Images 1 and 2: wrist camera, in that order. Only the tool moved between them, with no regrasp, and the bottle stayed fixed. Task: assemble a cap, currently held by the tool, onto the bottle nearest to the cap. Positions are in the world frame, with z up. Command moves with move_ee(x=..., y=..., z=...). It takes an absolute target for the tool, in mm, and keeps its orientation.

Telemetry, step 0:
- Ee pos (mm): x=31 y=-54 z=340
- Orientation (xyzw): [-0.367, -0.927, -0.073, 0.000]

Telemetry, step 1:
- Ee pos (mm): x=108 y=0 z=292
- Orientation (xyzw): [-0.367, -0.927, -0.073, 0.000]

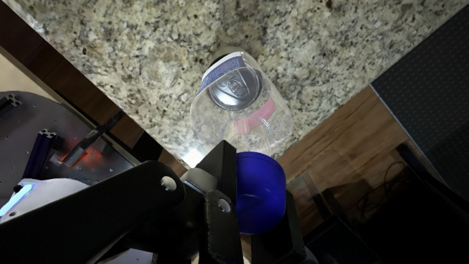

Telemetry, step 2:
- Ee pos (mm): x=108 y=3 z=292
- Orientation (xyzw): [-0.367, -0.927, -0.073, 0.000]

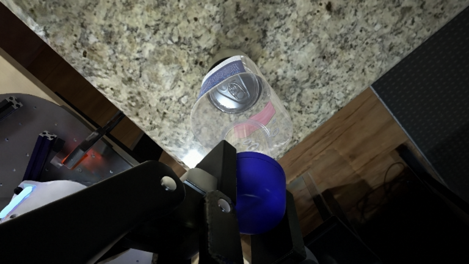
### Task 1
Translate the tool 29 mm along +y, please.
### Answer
move_ee(x=108, y=32, z=292)
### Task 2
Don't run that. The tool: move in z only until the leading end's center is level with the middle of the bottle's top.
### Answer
move_ee(x=108, y=3, z=263)
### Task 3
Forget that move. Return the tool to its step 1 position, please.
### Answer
move_ee(x=108, y=0, z=292)
